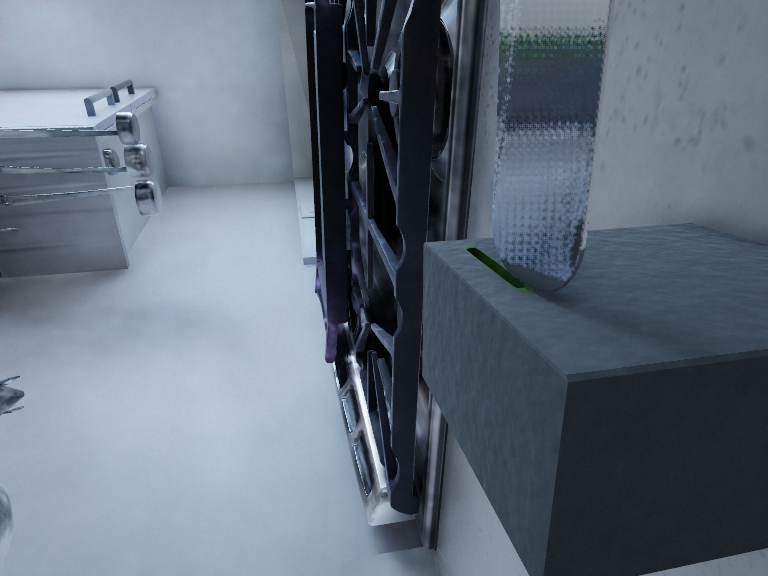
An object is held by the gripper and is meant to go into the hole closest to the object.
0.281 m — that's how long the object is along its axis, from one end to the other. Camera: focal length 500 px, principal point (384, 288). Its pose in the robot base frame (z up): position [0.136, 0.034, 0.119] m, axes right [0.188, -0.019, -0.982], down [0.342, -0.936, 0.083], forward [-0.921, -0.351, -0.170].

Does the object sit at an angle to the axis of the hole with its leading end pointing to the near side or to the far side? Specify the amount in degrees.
1 degree to the far side

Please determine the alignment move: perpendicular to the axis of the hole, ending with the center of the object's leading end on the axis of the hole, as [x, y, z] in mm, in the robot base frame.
[-15.5, 0.0, 1.0]

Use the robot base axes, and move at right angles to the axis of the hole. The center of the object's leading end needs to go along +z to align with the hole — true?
yes

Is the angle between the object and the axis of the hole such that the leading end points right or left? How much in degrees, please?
1 degree right

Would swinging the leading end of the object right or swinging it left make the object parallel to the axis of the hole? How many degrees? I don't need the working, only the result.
1 degree left

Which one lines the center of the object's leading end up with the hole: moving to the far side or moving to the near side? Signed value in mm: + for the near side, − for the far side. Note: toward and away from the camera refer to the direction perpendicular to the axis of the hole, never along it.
-14

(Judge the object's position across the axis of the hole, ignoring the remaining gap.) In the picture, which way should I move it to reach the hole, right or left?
left

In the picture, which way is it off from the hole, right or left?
right

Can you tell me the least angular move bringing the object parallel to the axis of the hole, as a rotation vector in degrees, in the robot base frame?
[-1, 0, 1]

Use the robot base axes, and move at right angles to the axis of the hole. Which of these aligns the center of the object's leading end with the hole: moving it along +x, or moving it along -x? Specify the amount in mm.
15 mm -x
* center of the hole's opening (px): (493, 265)
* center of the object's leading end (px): (528, 285)
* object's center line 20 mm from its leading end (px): (535, 186)
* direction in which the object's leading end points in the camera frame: [0.04, 0.93, 0.36]
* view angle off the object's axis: 69 degrees

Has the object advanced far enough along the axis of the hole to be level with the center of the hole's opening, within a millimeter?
yes
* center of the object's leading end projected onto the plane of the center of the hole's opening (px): (527, 287)
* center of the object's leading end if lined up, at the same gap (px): (493, 262)
